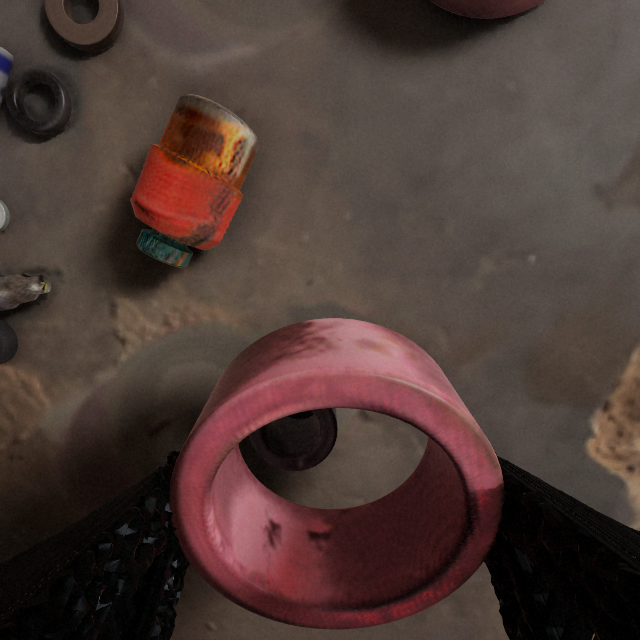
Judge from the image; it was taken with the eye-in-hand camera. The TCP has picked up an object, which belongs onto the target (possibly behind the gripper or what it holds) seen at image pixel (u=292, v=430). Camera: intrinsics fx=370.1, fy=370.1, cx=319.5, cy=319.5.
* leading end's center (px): [332, 434]
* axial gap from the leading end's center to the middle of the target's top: 9.4 mm
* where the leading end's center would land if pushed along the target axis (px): [331, 420]
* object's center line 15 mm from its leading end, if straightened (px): [333, 461]
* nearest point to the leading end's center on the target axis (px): [289, 445]

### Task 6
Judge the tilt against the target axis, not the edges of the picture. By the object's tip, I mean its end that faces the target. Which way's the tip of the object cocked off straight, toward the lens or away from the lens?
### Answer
Toward

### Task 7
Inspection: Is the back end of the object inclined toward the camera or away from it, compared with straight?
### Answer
The back end is inclined 11° away from the camera.

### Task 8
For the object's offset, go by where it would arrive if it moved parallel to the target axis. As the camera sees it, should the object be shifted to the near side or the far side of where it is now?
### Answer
the far side

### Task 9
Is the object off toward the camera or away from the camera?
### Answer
toward the camera

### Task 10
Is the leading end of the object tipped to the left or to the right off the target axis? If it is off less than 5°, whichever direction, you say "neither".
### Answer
neither
